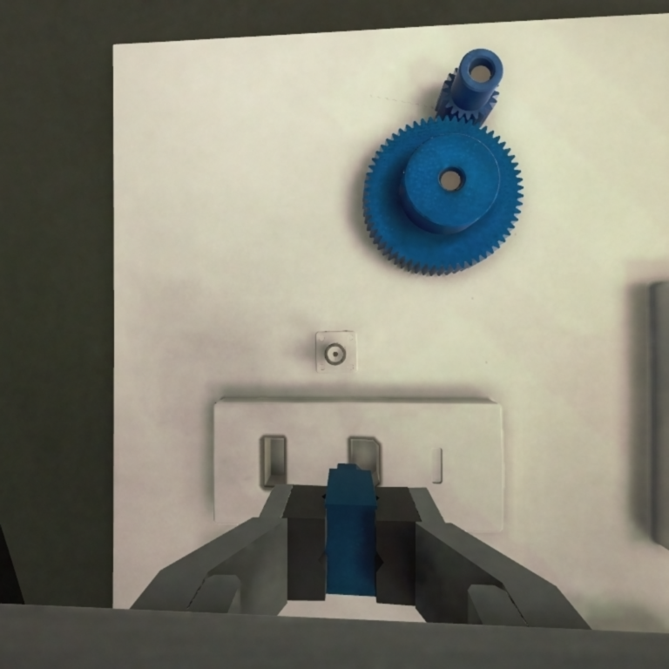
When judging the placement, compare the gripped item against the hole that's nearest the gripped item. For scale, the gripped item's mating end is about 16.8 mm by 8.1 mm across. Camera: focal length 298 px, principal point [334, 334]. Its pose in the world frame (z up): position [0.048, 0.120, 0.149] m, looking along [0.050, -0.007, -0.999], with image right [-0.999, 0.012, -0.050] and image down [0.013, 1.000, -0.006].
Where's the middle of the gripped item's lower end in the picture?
[349, 489]

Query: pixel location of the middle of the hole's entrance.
[365, 464]

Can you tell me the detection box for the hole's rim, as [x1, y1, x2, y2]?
[350, 439, 379, 489]

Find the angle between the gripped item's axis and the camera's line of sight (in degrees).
28.6°

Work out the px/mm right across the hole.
2.5

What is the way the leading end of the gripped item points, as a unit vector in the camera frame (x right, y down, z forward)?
[0.04, -0.02, 1.00]

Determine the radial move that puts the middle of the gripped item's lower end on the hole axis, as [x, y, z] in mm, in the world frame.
[-6.2, 3.3, 0.0]

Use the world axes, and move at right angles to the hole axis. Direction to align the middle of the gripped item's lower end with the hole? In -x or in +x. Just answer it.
-x

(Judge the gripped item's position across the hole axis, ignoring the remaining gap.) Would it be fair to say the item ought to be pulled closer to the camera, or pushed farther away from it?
pushed

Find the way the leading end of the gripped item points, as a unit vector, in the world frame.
[0.01, -0.03, -1.00]

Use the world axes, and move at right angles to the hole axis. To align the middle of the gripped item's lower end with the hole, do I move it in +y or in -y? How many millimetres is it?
+y, 3.3 mm

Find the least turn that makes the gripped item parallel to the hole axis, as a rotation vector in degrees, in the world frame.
[1, 1, 0]

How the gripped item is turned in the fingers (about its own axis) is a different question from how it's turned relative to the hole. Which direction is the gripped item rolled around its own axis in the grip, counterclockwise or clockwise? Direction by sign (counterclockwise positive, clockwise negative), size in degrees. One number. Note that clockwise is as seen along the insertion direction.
-0.2

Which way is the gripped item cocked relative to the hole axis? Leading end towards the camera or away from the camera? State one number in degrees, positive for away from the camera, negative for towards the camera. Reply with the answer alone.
-1.5

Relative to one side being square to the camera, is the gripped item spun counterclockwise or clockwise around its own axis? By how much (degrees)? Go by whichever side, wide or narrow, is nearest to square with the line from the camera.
clockwise, 1.5°

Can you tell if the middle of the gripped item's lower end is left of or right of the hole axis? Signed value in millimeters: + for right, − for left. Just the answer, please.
-6.0
